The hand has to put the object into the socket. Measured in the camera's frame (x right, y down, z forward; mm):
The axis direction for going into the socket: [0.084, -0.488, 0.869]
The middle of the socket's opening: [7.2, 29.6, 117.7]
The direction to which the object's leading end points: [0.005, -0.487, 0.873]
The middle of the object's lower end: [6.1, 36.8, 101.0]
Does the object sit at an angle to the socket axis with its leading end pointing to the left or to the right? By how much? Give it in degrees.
Left, 5°
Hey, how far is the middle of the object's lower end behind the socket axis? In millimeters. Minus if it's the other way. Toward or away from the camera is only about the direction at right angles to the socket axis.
-2.0
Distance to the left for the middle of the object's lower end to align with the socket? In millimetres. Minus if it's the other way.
0.4
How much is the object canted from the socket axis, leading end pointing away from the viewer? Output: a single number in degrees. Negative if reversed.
0
